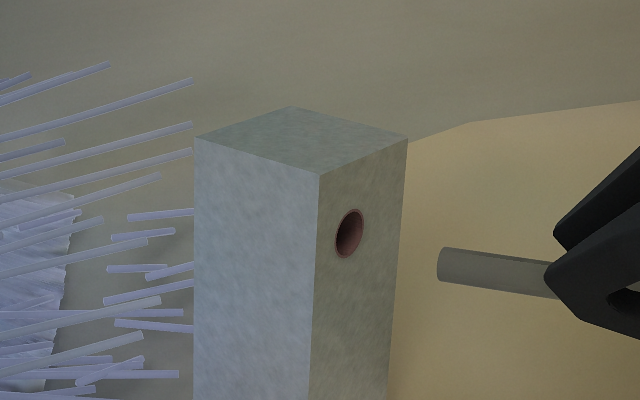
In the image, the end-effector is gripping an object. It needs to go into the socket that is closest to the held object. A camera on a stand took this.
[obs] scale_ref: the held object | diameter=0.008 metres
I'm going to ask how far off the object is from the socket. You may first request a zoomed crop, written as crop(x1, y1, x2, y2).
crop(310, 70, 610, 370)
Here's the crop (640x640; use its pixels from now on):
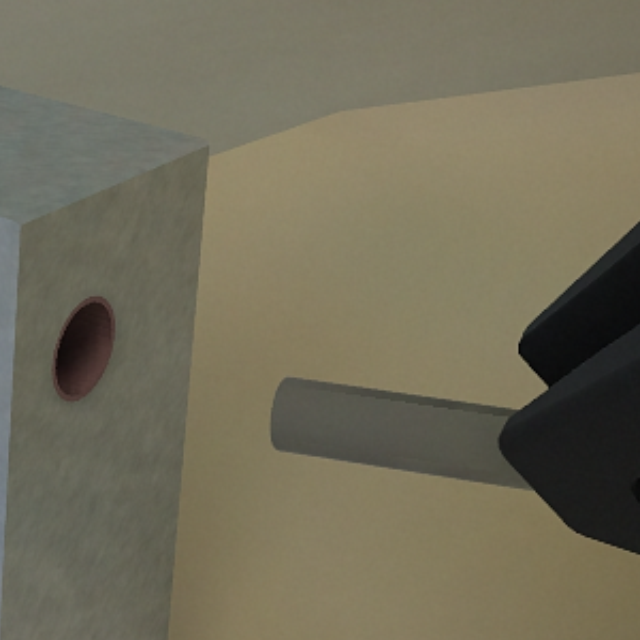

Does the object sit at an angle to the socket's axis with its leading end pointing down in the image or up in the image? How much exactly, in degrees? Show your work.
Leading end at [280, 413]
20 mm back along its center line: [467, 441]
If it were straight, that would be at [451, 470]
The difference has a component of 32.4 px up in the image
At about 9.8 px/mm, that's 32.4 / 9.8 = 3.3 mm
Its tail end leans asin(3.3 / 20) = 9° that way, so its leading end points down in the image
=> down, 9 degrees

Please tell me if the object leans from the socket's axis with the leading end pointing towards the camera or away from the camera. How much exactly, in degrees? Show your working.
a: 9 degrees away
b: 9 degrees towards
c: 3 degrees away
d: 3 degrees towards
If it were straight, the object would be seen about 65° from end-on
It's seen about 74° from end-on
Its tail end leans 74 - 65 = 9° away from the camera, so its leading end points towards the camera
=> b

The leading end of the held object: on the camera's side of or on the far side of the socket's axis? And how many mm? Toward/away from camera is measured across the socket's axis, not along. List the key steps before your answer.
Leading end at [280, 413], socket at [84, 349]
Gap along the axis ≈ 23.5 mm
Pushed straight in, it lands at [98, 352]
Its miss has a component of 14.7 px away from the camera
Scale that way ≈ 4.49 px/mm
Offset = 14.7 / 4.49 = 3.3 mm
=> far side, 3.3 mm

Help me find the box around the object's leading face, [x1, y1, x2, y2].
[268, 376, 291, 450]

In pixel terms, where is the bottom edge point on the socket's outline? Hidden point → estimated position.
[68, 395]

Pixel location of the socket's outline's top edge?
[99, 302]

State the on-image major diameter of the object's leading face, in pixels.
75 px

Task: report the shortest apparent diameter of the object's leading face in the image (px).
20 px

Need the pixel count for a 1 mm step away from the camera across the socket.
4.5
